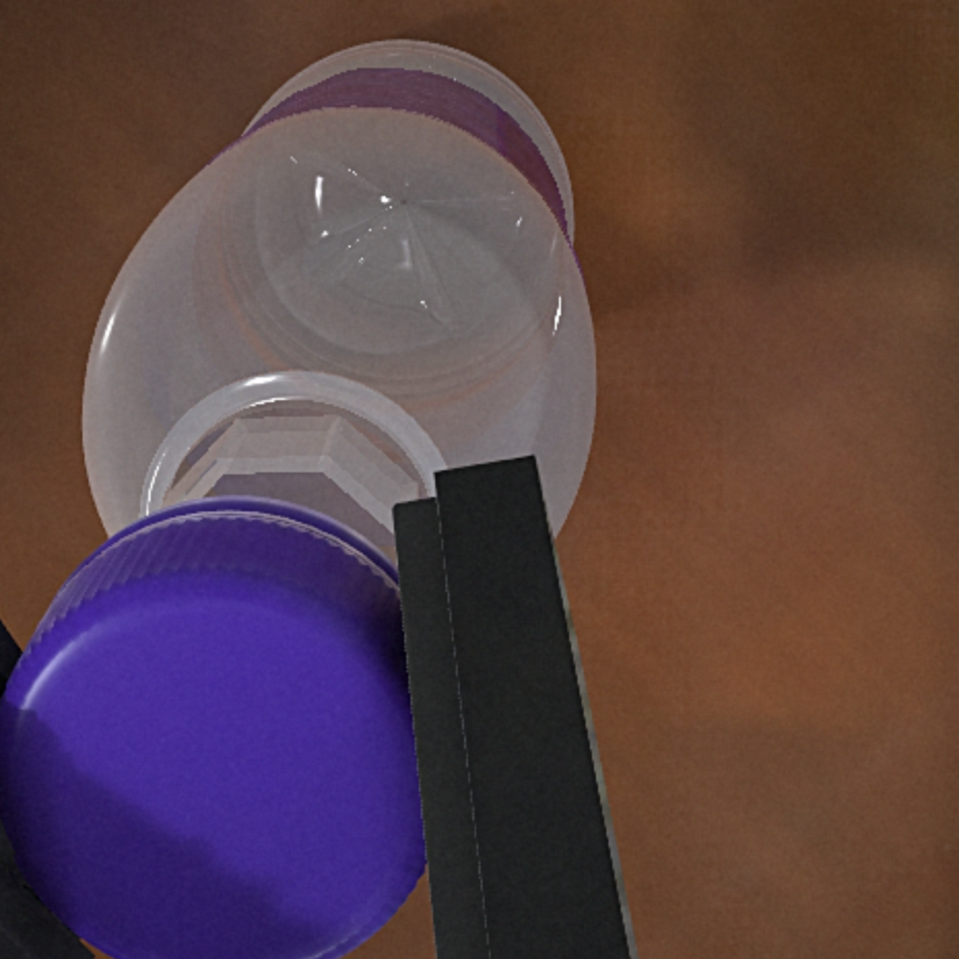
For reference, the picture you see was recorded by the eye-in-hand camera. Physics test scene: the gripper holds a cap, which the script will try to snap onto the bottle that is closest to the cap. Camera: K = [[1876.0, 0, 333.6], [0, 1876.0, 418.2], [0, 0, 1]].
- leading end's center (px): (243,687)
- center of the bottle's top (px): (279,585)
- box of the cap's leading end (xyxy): [40, 493, 448, 870]
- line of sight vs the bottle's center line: 21°
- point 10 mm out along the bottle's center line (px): (266,627)
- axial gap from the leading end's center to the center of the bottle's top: 28 mm
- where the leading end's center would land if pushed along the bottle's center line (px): (285,560)

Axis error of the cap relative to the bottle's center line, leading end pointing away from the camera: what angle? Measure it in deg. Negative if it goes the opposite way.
-1

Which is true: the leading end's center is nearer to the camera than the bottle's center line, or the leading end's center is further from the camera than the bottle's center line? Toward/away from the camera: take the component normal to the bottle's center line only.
nearer
